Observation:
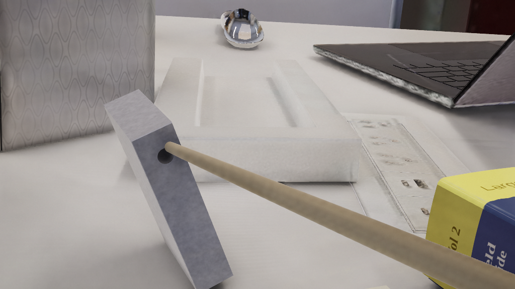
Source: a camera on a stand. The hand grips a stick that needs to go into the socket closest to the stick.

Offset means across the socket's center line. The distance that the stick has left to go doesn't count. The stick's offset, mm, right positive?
0.7 mm
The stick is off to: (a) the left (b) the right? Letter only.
b
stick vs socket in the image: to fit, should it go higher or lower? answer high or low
low
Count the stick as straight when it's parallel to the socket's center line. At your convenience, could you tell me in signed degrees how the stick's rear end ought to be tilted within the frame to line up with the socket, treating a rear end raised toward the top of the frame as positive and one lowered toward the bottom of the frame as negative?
-10°
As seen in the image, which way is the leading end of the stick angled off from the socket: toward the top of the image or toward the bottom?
bottom
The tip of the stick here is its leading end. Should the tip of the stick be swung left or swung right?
It should be swung right.
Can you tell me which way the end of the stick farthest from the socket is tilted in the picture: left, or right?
Right
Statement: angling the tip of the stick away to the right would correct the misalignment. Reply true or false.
true
